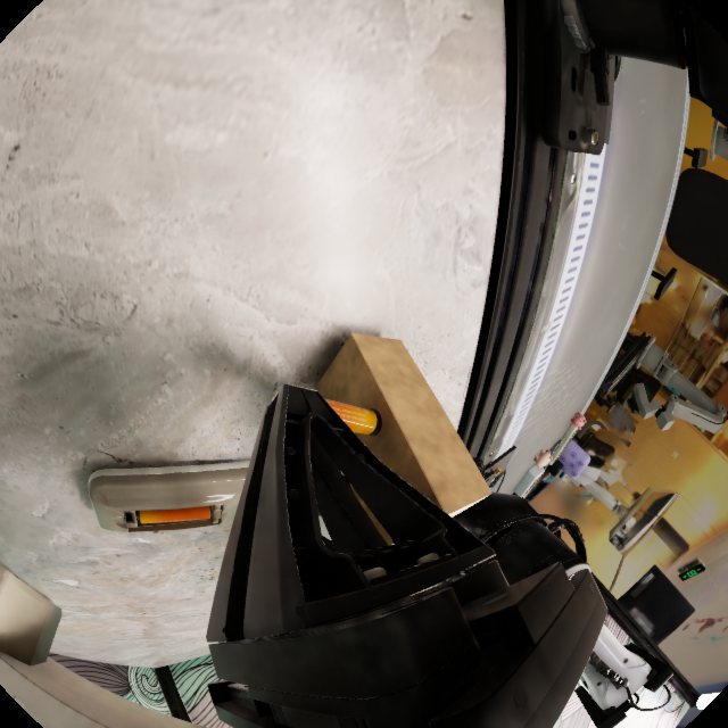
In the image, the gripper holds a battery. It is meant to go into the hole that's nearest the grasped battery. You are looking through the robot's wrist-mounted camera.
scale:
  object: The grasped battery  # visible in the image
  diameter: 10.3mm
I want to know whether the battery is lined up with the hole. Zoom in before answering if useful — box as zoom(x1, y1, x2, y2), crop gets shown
zoom(300, 350, 420, 470)
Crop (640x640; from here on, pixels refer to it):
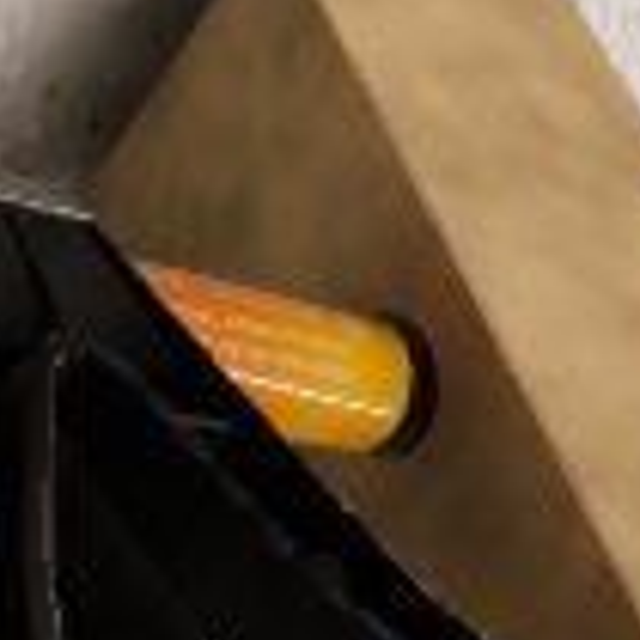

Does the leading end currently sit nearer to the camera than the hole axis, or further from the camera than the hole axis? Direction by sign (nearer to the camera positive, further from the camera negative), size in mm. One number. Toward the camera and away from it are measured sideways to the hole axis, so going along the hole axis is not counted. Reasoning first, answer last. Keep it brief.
Leading end at (371, 387), hole at (388, 385)
Gap along the axis ≈ 3.1 mm
Pushed straight in, it lands at (401, 385)
Its miss has a component of 13.5 px nearer to the camera
Scale that way ≈ 8.26 px/mm
Offset = 13.5 / 8.26 = 1.6 mm
So: 1.6

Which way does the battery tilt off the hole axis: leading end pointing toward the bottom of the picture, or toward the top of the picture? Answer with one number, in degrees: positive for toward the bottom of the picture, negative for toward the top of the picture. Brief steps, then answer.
Leading end at (371, 387)
10 mm back along its center line: (272, 365)
If it were straight, that would be at (268, 394)
The difference has a component of 28.8 px toward the top of the picture
At about 13.39 px/mm, that's 28.8 / 13.39 = 2.2 mm
Its tail end leans asin(2.2 / 10) = 13° that way, so its leading end points toward the bottom of the picture
So: 13
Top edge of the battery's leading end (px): (376, 322)
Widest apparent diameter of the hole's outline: 148 px
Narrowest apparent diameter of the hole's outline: 97 px
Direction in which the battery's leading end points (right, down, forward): [0.74, 0.27, 0.61]
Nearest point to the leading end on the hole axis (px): (358, 388)
